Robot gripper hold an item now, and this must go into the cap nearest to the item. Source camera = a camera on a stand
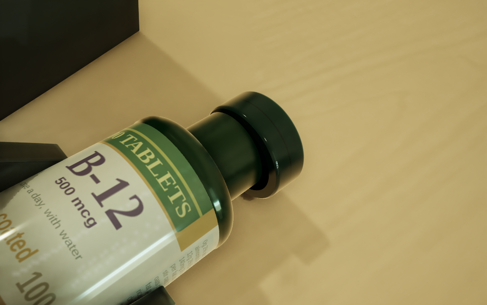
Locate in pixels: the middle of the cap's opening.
[239, 154]

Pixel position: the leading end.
[232, 149]

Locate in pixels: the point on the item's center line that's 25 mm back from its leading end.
[179, 183]

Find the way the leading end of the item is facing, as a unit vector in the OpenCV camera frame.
[0.72, -0.47, 0.51]

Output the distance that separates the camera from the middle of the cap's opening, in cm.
16.1 cm

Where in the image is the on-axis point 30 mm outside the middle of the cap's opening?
[174, 196]

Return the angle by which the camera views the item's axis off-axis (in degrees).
60°

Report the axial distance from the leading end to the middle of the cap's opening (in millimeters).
1 mm

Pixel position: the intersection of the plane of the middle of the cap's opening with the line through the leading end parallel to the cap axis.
[234, 148]

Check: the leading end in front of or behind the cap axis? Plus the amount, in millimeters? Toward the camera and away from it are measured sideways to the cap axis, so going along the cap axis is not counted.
0 mm

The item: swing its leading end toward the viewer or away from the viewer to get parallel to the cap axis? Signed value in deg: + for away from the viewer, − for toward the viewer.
-1
